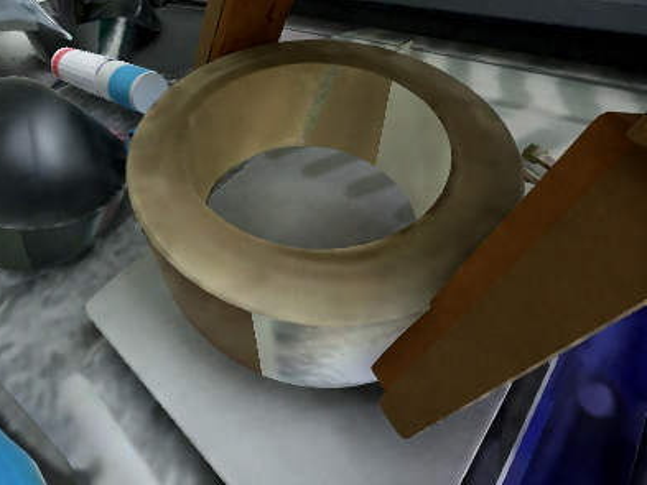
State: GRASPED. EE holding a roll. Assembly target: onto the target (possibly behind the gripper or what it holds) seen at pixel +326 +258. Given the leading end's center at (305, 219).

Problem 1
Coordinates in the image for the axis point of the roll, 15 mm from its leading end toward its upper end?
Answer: (307, 157)
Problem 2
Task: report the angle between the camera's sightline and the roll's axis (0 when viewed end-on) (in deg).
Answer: 37 degrees
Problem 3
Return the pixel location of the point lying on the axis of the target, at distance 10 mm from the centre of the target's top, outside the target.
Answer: (322, 224)
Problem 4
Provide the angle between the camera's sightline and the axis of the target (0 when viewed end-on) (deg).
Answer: 36 degrees
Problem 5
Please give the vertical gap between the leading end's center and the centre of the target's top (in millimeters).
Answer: 11.5 mm
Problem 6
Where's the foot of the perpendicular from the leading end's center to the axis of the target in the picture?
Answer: (321, 218)
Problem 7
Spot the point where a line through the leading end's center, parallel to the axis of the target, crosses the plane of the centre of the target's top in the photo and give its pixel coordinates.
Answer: (311, 258)
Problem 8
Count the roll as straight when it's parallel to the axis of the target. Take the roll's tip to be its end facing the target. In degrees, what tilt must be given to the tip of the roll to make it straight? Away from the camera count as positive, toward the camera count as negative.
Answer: -4°
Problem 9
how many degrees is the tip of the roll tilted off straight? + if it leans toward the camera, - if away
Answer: -4°
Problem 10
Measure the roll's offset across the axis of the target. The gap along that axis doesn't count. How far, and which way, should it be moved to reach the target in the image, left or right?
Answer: 2.6 mm right
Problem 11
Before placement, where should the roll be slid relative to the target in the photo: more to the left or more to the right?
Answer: It should be slid more to the right.
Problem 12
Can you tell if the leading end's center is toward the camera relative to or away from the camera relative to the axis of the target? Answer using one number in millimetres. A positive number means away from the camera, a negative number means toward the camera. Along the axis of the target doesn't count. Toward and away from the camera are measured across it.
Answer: 0.3
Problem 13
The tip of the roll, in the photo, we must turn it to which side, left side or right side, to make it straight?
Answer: right
